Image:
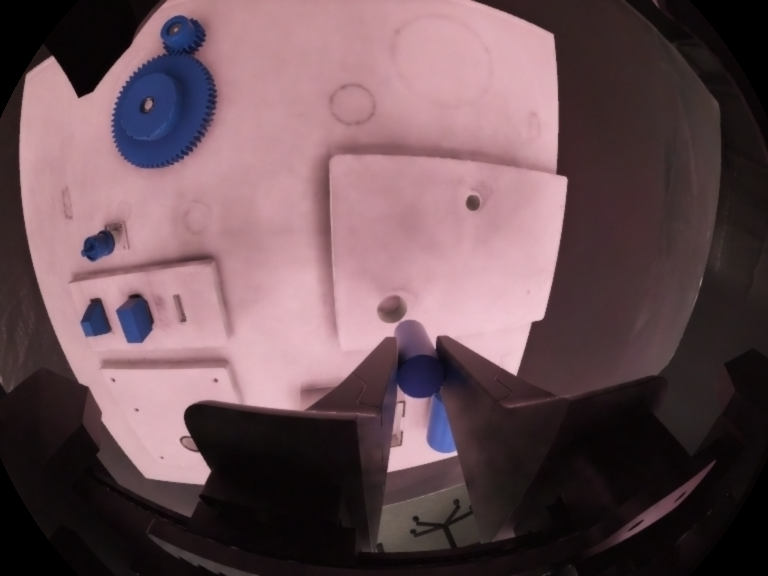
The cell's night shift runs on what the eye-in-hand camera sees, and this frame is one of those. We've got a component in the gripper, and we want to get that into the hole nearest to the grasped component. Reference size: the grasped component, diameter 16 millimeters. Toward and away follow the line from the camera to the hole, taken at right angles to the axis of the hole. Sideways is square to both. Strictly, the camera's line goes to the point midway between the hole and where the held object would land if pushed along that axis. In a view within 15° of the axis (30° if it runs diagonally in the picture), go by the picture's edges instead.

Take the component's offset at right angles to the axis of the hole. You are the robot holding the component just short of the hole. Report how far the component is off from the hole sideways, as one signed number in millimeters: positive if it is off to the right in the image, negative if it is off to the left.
+1.0 mm

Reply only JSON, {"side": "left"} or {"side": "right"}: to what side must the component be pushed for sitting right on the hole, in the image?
{"side": "left"}

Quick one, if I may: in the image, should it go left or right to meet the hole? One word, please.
left

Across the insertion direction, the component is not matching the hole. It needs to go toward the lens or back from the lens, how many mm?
Toward the lens, 3.1 mm.

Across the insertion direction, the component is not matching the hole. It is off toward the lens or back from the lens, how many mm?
Back from the lens, 3.1 mm.

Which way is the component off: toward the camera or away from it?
Away from the camera, 3.1 mm.

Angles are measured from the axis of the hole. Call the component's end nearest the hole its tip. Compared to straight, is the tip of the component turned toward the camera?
No

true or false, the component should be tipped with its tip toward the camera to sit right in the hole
true

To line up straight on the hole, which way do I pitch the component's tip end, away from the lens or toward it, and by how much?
Toward the lens, 21°

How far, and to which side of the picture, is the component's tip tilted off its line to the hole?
5° to the right

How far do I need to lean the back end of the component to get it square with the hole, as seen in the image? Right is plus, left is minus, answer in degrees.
5°
